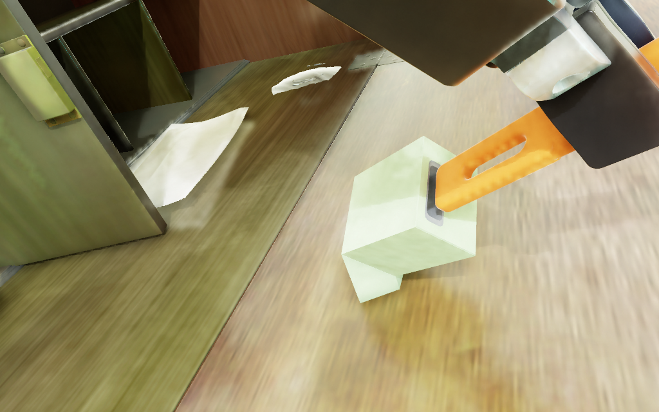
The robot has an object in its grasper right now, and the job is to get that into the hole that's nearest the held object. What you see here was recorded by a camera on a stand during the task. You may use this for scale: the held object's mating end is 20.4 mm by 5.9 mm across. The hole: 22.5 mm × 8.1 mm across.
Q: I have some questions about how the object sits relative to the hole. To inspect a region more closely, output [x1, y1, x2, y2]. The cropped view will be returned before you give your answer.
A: [400, 90, 580, 270]
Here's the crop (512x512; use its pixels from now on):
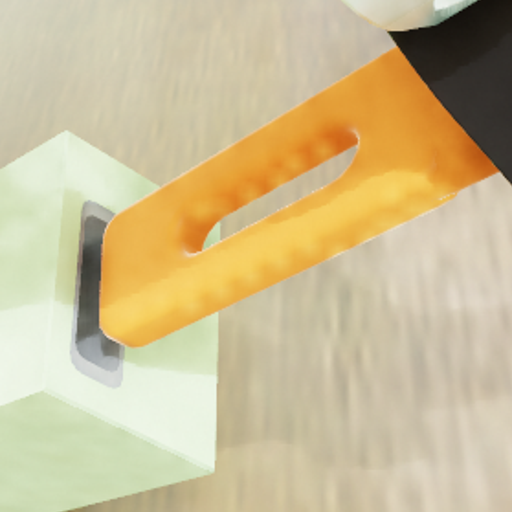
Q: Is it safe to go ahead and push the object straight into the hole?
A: No. Swing the object's tail end 4° down in the image, pivoting on its leading end. Then slide it straight in.
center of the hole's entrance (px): (101, 291)
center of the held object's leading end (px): (111, 288)
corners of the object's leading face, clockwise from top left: (98, 224), (129, 242), (126, 354), (92, 337)
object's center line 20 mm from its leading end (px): (227, 225)
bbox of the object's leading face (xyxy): [92, 224, 129, 354]
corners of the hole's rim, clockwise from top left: (86, 210), (127, 234), (118, 376), (74, 354)
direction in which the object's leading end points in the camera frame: [-0.52, 0.36, 0.78]
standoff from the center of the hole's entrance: 2 mm
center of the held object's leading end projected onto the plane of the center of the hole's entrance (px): (103, 292)
